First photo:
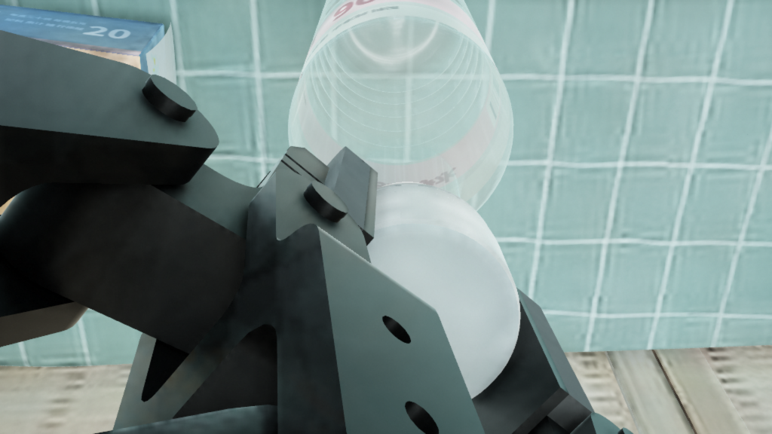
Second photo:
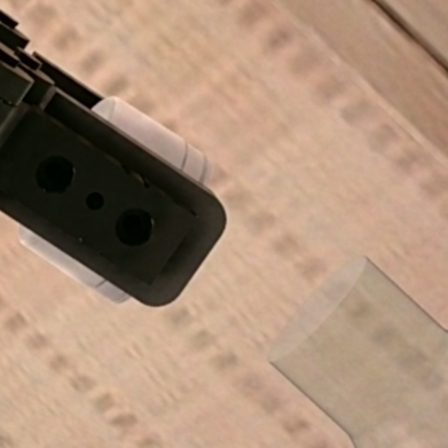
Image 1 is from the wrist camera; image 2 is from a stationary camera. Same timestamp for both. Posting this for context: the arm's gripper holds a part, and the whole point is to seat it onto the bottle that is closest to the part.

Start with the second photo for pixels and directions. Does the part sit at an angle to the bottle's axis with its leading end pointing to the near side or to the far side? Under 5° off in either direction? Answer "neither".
Far side

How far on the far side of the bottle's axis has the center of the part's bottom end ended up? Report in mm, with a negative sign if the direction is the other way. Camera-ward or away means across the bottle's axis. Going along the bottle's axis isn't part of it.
-7.2

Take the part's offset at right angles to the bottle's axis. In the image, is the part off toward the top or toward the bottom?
Bottom

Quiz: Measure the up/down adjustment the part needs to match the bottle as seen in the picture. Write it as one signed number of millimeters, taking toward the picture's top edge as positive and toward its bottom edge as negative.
+8.5 mm

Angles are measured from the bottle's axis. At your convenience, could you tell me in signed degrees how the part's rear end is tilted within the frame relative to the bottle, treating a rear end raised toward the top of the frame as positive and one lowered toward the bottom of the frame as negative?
-8.9°

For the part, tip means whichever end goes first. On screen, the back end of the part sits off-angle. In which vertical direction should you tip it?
Up
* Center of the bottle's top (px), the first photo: [406, 236]
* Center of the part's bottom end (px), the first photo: [407, 270]
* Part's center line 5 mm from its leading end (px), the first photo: [408, 281]
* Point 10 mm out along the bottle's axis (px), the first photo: [407, 260]
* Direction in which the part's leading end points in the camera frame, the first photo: [-0.01, -0.30, 0.96]
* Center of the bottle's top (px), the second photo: [316, 308]
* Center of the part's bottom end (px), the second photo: [161, 230]
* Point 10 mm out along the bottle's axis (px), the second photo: [276, 271]
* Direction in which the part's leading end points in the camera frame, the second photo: [0.82, 0.54, 0.21]
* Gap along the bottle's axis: 31.3 mm
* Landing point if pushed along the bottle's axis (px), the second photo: [290, 348]
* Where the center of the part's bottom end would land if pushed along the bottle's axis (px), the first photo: [403, 189]

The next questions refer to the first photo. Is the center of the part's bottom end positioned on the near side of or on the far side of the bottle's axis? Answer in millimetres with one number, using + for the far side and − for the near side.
-11.1
